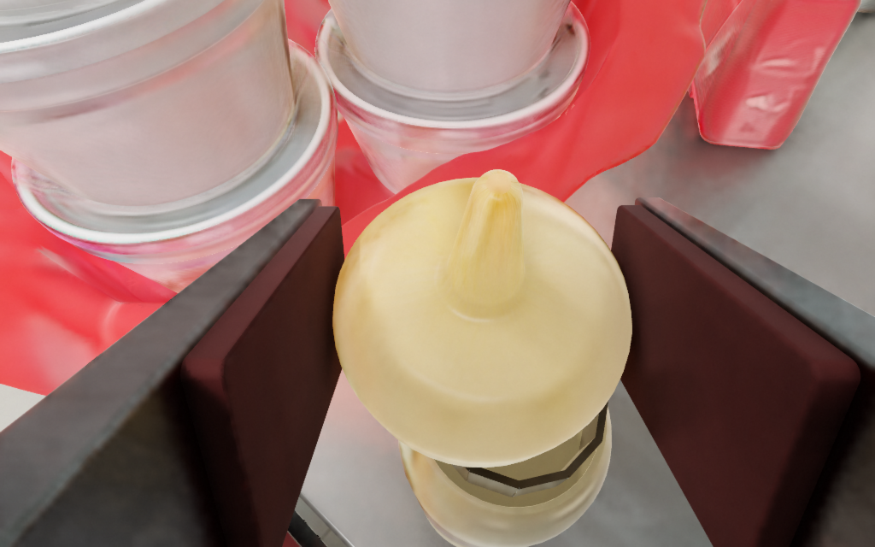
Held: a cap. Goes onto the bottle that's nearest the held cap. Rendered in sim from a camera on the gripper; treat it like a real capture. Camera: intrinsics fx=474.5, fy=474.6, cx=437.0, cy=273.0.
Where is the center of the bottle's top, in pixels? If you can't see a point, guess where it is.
[516, 389]

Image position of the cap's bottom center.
[476, 329]

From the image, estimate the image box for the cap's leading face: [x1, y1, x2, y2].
[348, 219, 606, 468]

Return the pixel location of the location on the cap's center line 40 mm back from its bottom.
[497, 191]

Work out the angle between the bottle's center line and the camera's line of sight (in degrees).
19°

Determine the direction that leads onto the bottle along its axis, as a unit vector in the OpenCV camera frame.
[0.03, 0.52, 0.86]

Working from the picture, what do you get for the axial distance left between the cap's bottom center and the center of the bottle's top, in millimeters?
21.9 mm

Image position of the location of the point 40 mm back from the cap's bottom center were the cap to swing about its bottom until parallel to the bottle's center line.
[494, 151]

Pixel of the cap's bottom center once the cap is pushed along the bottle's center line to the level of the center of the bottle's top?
[471, 374]

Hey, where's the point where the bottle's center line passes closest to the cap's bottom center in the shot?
[532, 347]

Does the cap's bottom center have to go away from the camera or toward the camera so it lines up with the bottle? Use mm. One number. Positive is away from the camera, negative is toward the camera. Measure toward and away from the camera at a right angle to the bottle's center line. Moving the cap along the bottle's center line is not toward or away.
-0.6

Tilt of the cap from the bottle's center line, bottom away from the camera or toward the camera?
away

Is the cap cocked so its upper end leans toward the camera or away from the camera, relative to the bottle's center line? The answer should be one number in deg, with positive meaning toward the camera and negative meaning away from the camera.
6

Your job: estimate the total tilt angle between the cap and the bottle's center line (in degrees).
7°
